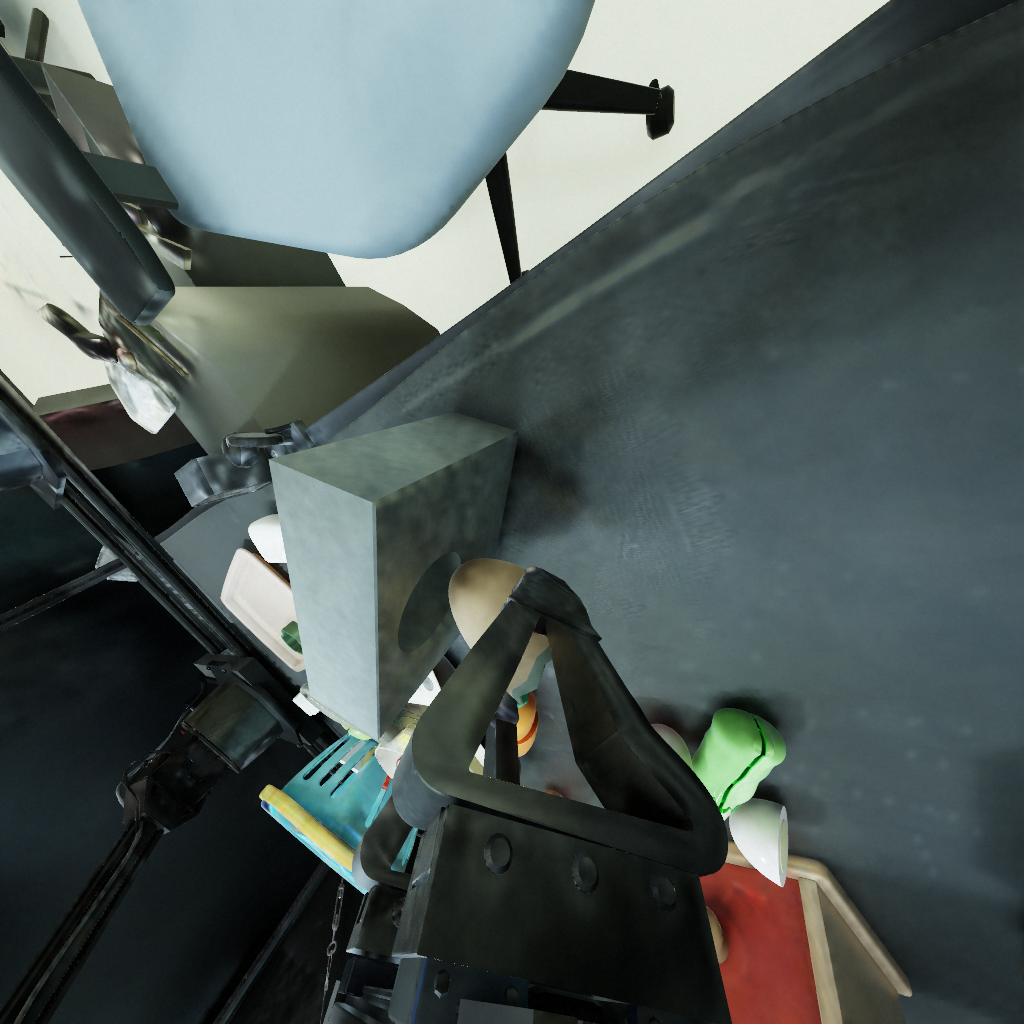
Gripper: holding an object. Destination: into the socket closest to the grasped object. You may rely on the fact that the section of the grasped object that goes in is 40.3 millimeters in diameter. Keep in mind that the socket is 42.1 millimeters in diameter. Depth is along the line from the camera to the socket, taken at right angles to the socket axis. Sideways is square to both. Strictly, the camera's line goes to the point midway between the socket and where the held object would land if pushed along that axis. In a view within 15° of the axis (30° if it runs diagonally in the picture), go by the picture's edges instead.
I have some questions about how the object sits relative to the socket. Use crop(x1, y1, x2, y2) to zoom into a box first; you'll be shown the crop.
crop(360, 480, 600, 720)
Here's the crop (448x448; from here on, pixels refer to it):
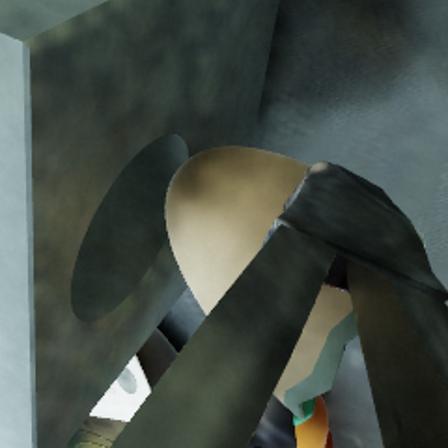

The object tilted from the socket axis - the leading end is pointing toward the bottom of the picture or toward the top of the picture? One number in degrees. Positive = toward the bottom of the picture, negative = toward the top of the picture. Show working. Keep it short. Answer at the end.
Leading end at [181, 169]
30 mm back along its center line: [284, 256]
If it were straight, that would be at [302, 223]
The difference has a component of 37.3 px toward the bottom of the picture
At about 4.87 px/mm, that's 37.3 / 4.87 = 7.7 mm
Its back end leans asin(7.7 / 30) = 15° that way, so its leading end points toward the top of the picture
Answer: -15

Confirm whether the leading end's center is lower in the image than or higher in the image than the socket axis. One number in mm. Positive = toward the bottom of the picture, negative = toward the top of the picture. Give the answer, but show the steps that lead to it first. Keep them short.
Leading end at [181, 169], socket at [136, 225]
Gap along the axis ≈ 2.3 mm
Pushed straight in, it lands at [172, 165]
Its miss has a component of 70.1 px toward the top of the picture
Scale that way ≈ 4.71 px/mm
Offset = 70.1 / 4.71 = 14.9 mm
Answer: -14.9

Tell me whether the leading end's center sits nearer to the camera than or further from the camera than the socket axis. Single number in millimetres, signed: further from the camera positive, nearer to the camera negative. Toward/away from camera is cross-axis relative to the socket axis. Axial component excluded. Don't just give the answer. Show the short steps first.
Leading end at [181, 169], socket at [136, 225]
Gap along the axis ≈ 2.3 mm
Pushed straight in, it lands at [172, 165]
Its miss has a component of 5.1 px further from the camera
Scale that way ≈ 1.69 px/mm
Offset = 5.1 / 1.69 = 3.0 mm
Answer: 3.0
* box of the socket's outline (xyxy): [70, 134, 188, 322]
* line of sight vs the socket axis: 68°
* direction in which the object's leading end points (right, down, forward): [-0.77, -0.57, 0.28]
